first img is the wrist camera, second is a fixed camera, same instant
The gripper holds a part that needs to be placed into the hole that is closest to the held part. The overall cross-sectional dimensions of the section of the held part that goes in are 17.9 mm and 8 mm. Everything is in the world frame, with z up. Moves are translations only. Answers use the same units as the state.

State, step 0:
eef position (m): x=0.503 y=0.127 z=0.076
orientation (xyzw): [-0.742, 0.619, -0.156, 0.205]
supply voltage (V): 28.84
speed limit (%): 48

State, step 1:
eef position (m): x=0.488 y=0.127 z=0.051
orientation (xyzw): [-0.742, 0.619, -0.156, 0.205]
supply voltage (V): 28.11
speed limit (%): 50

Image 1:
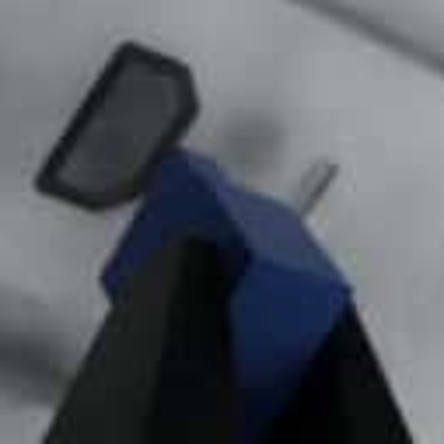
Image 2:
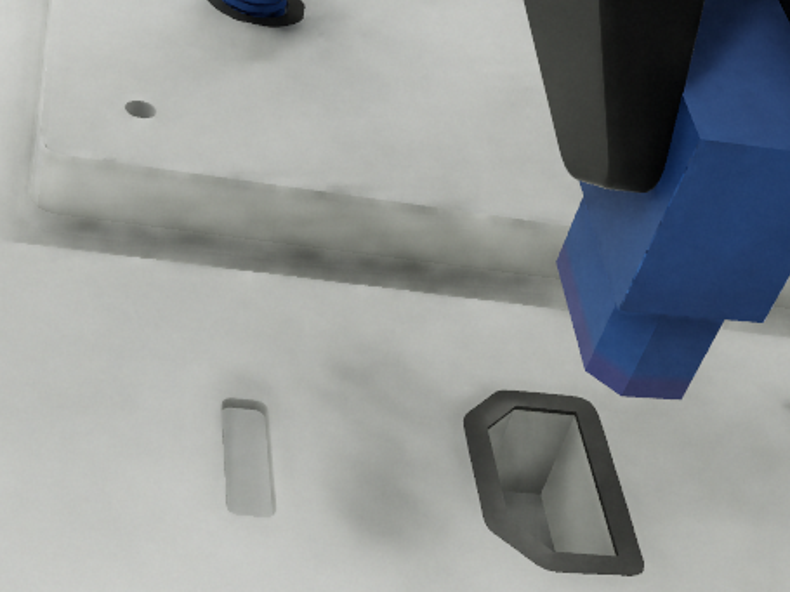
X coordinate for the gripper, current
0.488

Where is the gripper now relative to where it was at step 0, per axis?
x=-0.015 y=0.000 z=-0.025
